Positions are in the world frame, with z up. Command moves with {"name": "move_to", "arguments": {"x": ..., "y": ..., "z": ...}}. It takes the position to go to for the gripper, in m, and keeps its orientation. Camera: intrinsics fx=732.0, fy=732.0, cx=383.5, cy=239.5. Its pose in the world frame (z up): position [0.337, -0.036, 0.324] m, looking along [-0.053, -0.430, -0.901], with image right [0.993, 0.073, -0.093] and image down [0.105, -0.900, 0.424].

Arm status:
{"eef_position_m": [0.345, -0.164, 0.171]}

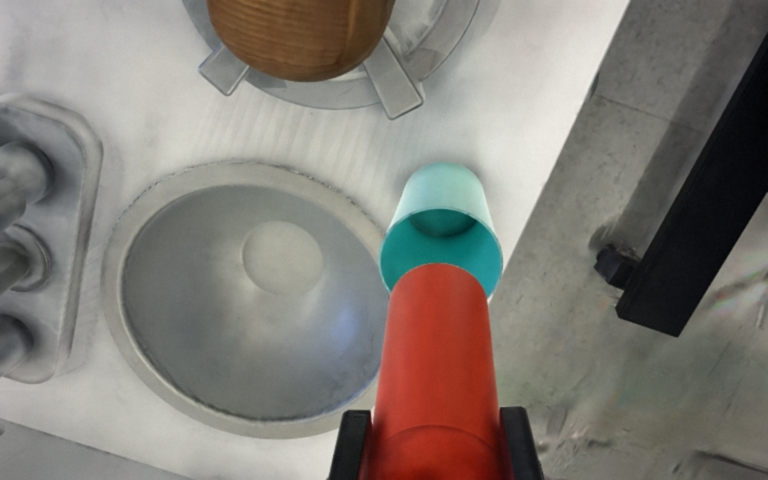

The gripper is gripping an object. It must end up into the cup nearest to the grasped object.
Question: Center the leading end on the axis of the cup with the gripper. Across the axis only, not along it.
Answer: {"name": "move_to", "arguments": {"x": 0.345, "y": -0.165, "z": 0.171}}
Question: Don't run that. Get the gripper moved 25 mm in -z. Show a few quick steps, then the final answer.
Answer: Now at [0.345, -0.164, 0.171]
Move by [0.000, 0.000, -0.025]
x: 0.345 + 0.000 = 0.345
y: -0.164 + 0.000 = -0.164
z: 0.171 - 0.025 = 0.146
Answer: {"name": "move_to", "arguments": {"x": 0.345, "y": -0.164, "z": 0.146}}
